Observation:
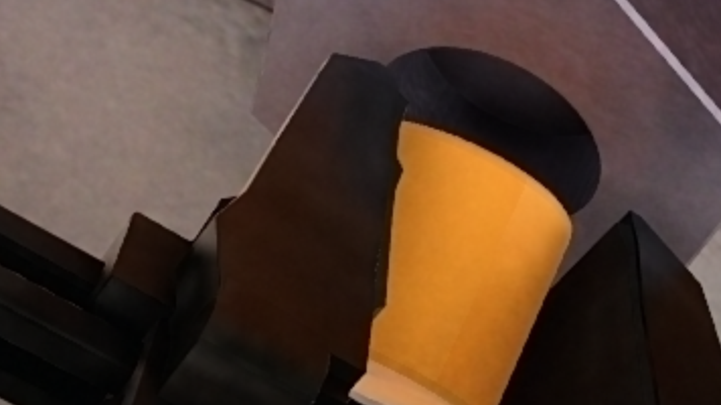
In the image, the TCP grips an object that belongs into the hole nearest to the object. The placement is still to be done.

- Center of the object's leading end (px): (462, 179)
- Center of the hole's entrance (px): (483, 140)
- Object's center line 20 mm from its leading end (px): (387, 338)
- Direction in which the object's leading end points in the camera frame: [0.42, -0.87, 0.27]
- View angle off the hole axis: 51°
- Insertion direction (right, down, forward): [0.40, -0.72, 0.57]
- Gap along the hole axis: 6.1 mm
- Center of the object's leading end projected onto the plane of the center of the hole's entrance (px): (481, 141)
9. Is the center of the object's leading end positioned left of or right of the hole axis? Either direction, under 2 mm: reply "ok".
ok
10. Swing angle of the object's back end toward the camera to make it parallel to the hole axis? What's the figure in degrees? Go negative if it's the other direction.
19
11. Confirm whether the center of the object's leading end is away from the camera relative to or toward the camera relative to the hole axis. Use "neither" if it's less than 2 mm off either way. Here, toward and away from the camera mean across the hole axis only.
neither
